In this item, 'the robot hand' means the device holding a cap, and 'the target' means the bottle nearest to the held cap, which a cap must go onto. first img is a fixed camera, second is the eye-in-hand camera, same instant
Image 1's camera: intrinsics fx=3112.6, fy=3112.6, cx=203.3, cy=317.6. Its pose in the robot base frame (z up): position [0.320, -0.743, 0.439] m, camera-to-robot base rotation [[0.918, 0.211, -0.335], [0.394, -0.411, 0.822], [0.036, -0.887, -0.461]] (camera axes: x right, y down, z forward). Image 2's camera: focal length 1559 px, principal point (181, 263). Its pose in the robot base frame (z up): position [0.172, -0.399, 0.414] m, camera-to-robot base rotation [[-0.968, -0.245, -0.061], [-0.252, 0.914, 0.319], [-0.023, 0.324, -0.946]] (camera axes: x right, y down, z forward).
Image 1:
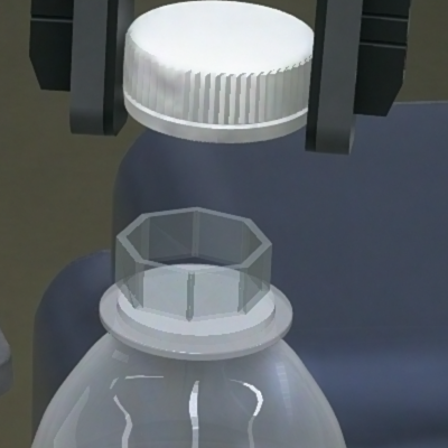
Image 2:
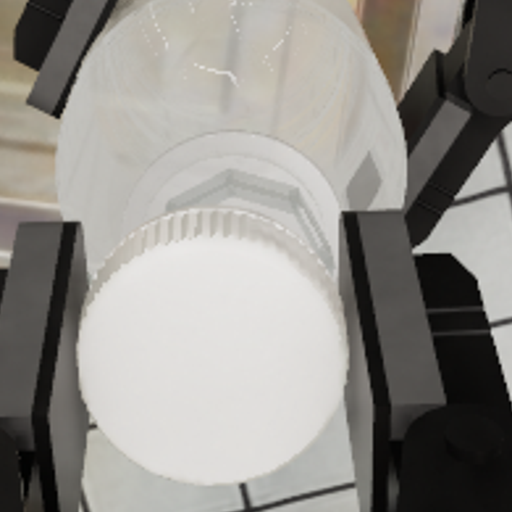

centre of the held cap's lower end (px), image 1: (219, 106)
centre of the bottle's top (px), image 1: (193, 240)
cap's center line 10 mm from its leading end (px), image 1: (222, 45)
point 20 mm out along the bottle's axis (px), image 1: (197, 124)
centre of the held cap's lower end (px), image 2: (212, 325)
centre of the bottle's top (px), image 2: (240, 275)
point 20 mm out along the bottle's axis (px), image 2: (242, 332)
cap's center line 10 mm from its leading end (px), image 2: (211, 360)
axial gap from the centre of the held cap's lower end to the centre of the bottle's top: 24.5 mm
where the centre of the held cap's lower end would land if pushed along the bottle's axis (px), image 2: (213, 256)
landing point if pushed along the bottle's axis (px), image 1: (213, 249)

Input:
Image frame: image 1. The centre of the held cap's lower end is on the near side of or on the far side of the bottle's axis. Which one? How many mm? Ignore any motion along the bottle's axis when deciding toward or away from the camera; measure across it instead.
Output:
3.0 mm to the near side

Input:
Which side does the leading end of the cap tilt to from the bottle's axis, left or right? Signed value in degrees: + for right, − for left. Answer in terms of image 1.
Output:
-1

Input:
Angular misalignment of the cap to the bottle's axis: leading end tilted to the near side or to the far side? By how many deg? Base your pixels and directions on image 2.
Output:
1° to the near side
